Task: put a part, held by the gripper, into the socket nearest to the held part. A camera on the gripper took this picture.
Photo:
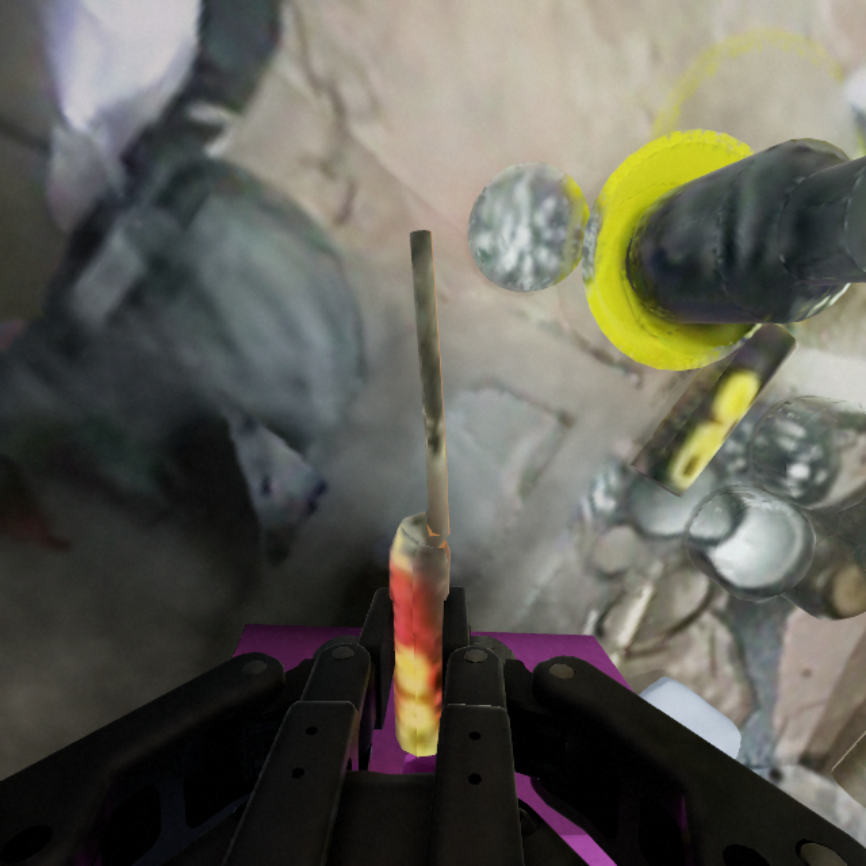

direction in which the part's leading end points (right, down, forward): [0.02, 0.97, 0.23]
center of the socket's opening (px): (430, 771)

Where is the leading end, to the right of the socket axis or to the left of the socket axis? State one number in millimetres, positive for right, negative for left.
-4.1

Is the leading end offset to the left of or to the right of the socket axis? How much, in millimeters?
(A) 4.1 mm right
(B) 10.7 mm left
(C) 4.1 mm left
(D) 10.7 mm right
C
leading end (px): (423, 733)

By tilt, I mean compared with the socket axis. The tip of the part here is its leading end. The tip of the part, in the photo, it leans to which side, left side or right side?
right

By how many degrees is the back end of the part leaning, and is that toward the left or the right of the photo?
8°, toward the left.
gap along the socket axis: 13.9 mm
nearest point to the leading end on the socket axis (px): (435, 735)

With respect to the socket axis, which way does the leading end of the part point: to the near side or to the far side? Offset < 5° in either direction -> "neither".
neither

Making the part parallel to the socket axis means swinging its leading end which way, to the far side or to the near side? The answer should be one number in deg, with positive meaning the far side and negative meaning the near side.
-3
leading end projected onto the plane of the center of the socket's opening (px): (418, 769)
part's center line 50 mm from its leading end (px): (418, 596)
